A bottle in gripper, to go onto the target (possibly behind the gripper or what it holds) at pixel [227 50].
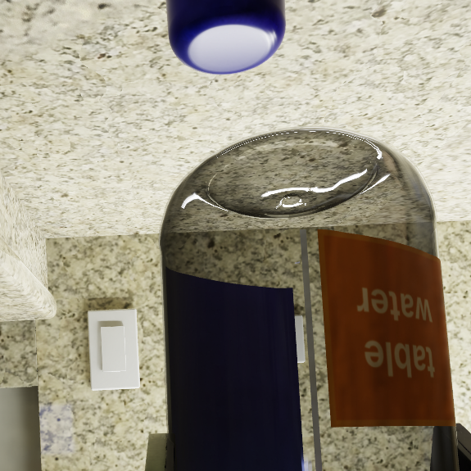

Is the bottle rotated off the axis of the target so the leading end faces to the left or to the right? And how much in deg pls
0°
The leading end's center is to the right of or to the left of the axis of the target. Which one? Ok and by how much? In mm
right, 14.1 mm
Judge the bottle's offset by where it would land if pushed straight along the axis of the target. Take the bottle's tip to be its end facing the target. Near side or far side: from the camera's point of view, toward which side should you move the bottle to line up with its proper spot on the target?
Near side
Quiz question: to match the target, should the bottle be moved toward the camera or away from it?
Toward it
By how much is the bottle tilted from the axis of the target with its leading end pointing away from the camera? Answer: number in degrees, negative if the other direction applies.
+4
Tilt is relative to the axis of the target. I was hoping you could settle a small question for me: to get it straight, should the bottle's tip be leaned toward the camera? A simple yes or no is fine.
Yes
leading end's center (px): (289, 177)
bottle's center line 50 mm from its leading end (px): (301, 366)
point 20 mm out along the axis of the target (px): (232, 125)
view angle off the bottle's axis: 66°
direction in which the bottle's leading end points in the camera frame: [-0.04, -0.99, 0.11]
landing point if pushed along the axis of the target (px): (281, 52)
